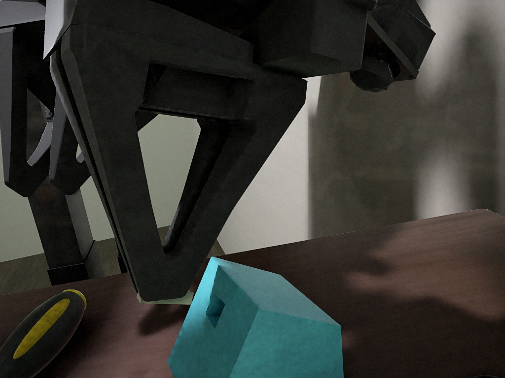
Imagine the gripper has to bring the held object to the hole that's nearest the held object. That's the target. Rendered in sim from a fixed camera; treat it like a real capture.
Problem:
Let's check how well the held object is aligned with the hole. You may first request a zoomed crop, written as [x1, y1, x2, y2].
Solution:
[150, 240, 250, 340]
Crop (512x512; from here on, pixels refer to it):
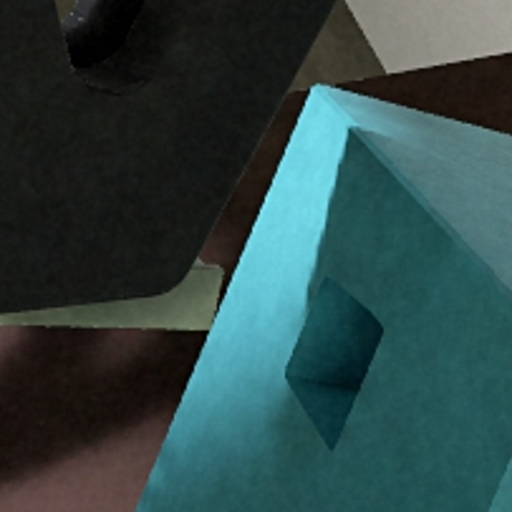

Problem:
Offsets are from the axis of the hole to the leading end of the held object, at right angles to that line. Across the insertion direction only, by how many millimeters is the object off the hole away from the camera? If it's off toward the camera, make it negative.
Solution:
+3.6 mm
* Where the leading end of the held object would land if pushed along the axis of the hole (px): (314, 310)
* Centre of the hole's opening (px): (331, 354)

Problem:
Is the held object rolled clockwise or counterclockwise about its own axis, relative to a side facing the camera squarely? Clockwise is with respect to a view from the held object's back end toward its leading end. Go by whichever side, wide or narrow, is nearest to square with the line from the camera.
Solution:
Clockwise
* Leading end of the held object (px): (204, 287)

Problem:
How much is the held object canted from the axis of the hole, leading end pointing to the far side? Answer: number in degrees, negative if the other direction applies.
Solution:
1
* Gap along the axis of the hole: 8.5 mm

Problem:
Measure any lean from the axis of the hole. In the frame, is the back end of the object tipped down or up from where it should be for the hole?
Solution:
down

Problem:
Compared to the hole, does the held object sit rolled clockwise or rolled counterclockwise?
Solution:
Counterclockwise

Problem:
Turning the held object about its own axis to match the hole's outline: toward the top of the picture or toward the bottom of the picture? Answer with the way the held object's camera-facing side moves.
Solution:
Down
